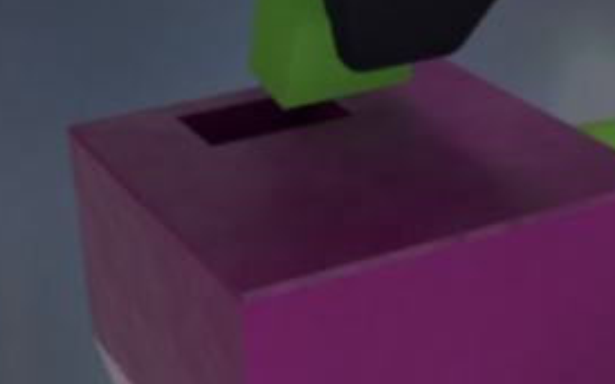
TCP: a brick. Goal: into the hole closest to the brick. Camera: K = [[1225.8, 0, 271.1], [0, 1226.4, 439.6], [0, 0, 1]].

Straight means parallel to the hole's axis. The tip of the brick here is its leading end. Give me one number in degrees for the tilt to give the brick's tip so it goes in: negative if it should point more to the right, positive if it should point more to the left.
-8°

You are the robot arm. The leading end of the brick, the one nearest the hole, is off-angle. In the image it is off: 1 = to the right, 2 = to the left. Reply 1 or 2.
2

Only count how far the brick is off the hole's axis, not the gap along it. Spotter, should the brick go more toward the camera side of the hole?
Yes

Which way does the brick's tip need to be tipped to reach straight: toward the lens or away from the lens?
Toward the lens, by 12°.

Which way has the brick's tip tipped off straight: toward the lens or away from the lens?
Away from the lens, by 12°.

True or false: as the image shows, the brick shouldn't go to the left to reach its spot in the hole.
False
